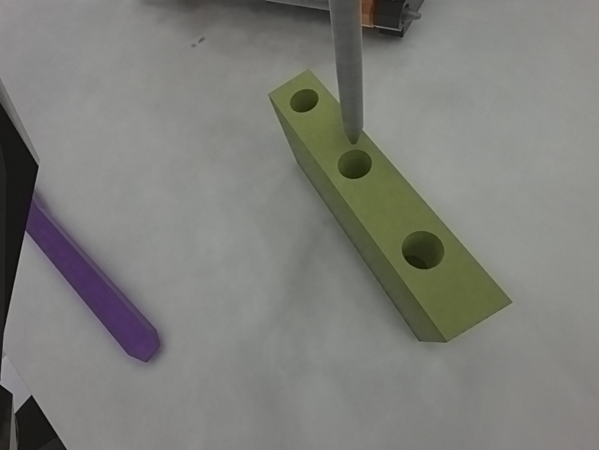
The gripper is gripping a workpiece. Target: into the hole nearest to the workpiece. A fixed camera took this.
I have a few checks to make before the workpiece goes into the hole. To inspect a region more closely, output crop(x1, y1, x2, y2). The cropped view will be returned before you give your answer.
crop(290, 60, 450, 220)
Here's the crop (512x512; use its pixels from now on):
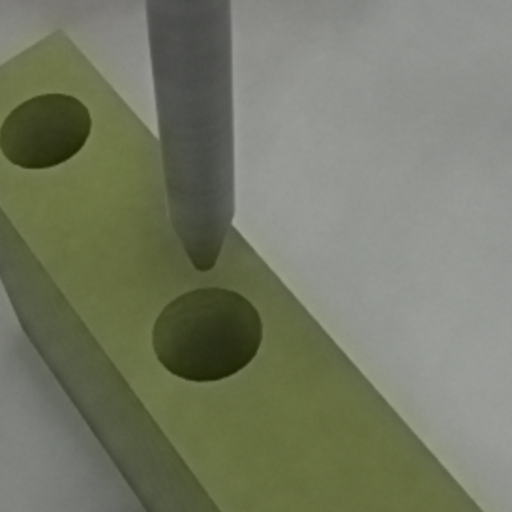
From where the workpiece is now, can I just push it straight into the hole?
Not yet. Tilt the workpiece's upper end 5.1° nearer to the camera, pivoting on its bottom. Shift the workpiece 6.7 mm nearer to the camera. Then push it straight in.
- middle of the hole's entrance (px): (206, 333)
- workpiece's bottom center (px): (204, 264)
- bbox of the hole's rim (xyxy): [152, 287, 262, 381]
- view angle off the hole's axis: 32.1°
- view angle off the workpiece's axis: 41.1°
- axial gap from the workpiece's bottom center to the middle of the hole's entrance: 1.6 mm
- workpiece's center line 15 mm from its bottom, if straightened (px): (193, 153)
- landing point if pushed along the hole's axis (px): (205, 274)
